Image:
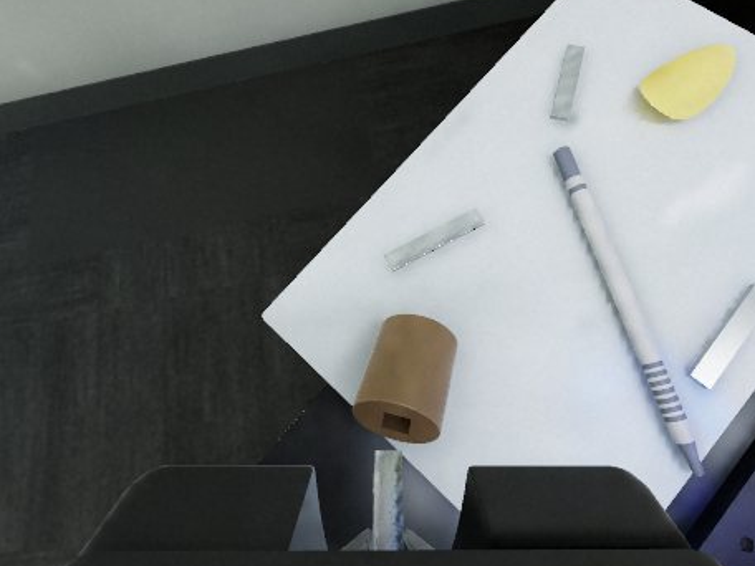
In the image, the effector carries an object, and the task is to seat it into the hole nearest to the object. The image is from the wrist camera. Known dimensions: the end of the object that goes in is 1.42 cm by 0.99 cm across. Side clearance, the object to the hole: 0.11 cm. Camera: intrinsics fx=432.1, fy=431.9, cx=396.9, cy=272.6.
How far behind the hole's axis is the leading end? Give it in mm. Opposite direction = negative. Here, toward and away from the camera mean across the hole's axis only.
-2.6
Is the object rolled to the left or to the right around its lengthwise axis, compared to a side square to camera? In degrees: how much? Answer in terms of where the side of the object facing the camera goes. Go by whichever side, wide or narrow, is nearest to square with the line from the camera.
Right, 2°
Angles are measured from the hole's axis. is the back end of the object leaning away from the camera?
no
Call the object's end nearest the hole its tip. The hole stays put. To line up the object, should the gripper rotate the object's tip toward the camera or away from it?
Rotate the tip 6° toward the camera.
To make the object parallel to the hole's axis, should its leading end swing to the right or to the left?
Right
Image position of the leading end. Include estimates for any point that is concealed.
(387, 457)
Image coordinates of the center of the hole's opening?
(395, 423)
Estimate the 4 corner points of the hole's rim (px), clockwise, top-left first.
(381, 411), (411, 419), (408, 434), (380, 427)
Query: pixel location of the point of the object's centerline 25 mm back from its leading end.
(387, 531)
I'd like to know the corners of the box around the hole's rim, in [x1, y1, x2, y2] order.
[380, 411, 411, 434]
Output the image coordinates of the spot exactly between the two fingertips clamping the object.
(385, 541)
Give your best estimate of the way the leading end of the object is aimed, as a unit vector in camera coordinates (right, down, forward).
[-0.01, -0.70, 0.71]
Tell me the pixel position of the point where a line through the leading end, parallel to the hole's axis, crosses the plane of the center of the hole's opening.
(397, 421)
